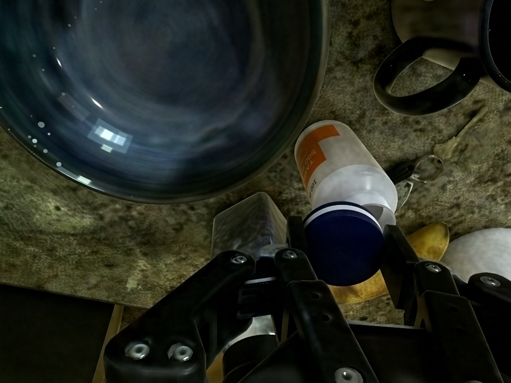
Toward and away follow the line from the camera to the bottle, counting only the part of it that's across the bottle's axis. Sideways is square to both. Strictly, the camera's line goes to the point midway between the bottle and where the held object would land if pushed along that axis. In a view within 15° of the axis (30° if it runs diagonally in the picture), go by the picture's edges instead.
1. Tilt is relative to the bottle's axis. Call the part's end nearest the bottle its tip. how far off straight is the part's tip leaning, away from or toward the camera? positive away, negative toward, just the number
+11.2°
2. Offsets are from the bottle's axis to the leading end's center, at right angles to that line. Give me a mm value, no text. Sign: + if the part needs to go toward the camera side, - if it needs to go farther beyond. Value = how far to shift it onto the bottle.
-15.2
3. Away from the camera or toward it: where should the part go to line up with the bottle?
Away from it
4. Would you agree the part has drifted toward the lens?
Yes
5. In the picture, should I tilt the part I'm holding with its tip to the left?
Yes
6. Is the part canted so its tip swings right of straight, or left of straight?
Right
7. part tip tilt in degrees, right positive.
4.1
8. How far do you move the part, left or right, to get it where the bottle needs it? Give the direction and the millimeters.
14.9 mm right
